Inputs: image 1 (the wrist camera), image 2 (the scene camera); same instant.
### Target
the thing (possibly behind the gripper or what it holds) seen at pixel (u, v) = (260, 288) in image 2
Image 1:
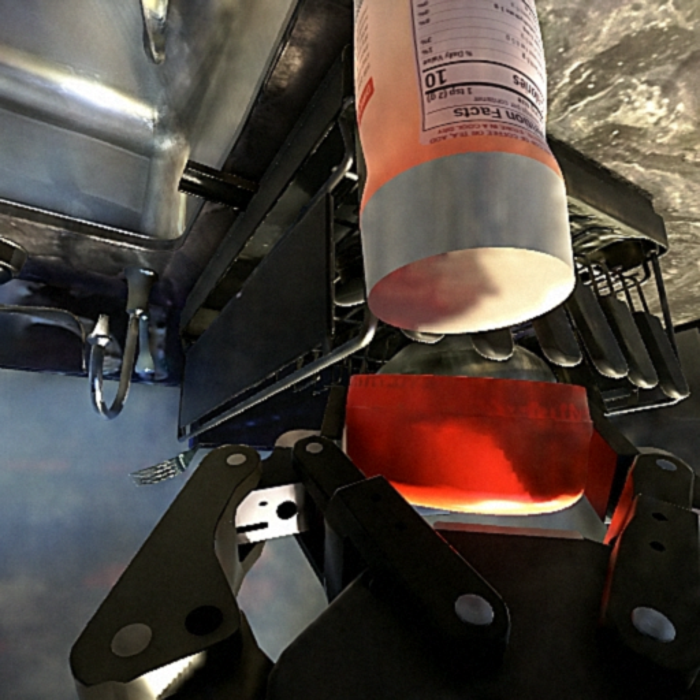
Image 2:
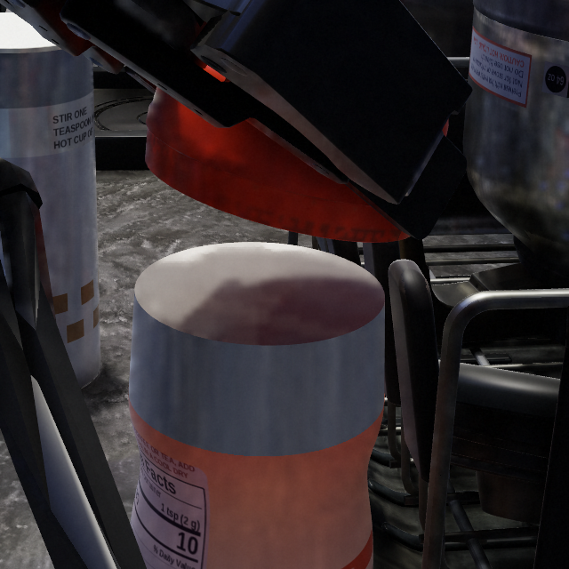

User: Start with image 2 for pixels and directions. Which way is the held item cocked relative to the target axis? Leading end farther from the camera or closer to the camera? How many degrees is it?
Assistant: 5° closer
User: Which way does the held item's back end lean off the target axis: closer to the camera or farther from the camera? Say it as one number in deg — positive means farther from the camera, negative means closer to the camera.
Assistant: 5
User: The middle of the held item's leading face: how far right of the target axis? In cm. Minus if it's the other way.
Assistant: 0.5
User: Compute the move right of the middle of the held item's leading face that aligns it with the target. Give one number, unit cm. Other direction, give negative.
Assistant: -0.5
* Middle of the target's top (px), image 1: (466, 299)
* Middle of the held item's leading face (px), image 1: (461, 382)
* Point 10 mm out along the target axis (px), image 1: (468, 327)
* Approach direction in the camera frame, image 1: [-0.01, -0.95, 0.32]
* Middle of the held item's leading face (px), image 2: (282, 191)
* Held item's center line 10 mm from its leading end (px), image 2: (292, 153)
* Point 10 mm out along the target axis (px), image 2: (261, 253)
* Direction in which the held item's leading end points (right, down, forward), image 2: [-0.25, 0.92, 0.31]
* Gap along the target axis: 2.8 cm
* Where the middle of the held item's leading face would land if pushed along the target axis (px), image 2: (278, 289)
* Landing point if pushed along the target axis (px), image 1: (454, 304)
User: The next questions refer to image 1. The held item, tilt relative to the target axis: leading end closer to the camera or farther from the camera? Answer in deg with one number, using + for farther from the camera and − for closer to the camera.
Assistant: -11
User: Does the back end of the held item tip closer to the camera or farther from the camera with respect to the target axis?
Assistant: Farther
